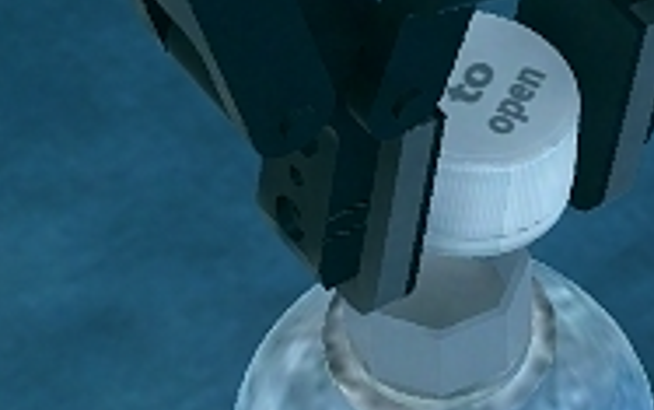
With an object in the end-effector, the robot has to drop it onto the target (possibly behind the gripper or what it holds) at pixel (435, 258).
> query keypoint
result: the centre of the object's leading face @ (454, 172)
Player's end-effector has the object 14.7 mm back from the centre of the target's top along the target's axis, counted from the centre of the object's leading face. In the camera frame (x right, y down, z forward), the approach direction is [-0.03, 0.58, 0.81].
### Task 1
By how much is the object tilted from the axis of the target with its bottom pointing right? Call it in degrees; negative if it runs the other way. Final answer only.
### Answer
-8.8
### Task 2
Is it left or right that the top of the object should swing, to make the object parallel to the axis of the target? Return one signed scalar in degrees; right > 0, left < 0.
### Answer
-8.8
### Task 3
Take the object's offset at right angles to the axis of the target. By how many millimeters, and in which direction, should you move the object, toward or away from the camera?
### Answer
3.6 mm toward the camera
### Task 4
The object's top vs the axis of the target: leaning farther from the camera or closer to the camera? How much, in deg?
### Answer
farther, 7.9 degrees
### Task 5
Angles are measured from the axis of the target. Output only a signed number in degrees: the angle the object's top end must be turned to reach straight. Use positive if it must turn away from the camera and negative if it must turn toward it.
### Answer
-7.9
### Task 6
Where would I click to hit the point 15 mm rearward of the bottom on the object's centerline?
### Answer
(469, 93)
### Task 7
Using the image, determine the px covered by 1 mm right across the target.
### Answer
7.4
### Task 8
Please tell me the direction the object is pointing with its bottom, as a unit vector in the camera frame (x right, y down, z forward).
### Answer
[-0.17, 0.68, 0.71]
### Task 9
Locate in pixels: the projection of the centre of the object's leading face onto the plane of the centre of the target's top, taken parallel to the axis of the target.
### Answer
(457, 235)
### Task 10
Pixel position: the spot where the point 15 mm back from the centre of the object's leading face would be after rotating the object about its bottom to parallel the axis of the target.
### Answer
(452, 105)
